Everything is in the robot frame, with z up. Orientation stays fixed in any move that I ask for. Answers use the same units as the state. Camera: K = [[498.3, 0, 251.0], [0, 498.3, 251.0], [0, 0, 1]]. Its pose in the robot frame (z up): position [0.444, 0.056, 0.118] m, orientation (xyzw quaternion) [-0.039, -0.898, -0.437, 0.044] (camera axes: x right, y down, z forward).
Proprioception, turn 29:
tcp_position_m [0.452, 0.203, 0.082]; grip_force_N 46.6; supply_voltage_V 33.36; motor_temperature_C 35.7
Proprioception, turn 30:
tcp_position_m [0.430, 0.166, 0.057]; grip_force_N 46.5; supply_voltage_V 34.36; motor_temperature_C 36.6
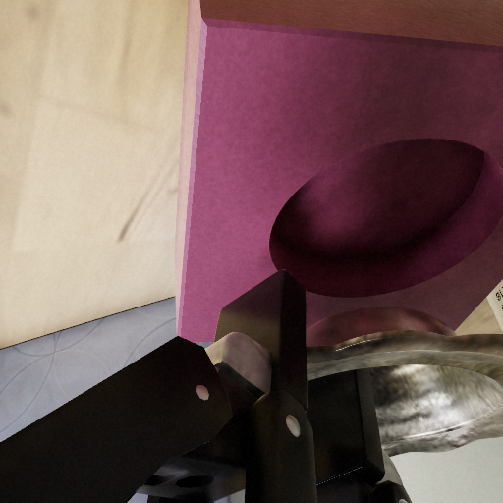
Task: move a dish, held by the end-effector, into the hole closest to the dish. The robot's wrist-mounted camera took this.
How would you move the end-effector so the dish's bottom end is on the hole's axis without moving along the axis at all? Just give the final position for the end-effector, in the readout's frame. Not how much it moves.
[0.427, 0.134, 0.057]
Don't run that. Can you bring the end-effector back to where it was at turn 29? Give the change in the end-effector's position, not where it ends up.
[0.022, 0.037, 0.025]
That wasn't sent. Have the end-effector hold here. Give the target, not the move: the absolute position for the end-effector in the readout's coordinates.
[0.430, 0.166, 0.057]
